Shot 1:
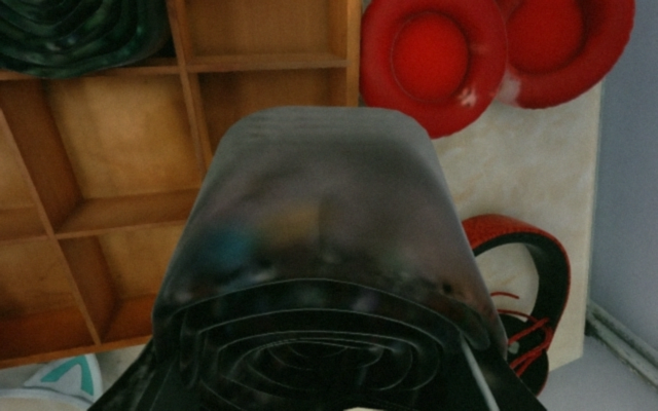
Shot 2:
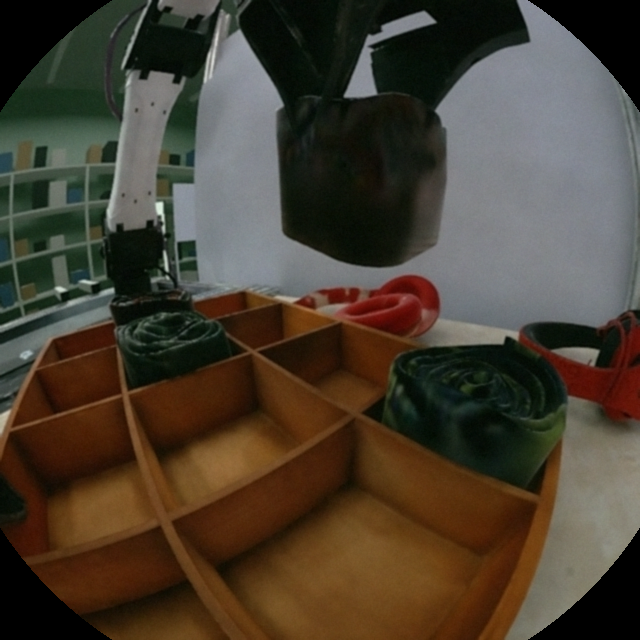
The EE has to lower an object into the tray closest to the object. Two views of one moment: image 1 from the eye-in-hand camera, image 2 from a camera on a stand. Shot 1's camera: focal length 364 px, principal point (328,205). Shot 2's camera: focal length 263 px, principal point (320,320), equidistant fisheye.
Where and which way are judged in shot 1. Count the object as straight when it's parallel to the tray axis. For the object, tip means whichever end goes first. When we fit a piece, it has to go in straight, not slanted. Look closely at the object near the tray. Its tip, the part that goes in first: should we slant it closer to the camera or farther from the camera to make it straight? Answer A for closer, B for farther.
B

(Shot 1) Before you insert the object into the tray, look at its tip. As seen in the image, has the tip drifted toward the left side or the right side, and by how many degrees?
The right side, 18 degrees

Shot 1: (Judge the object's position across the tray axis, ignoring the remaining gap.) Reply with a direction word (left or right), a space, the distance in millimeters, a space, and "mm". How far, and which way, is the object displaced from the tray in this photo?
right 10 mm

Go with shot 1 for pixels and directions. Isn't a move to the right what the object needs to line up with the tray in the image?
No
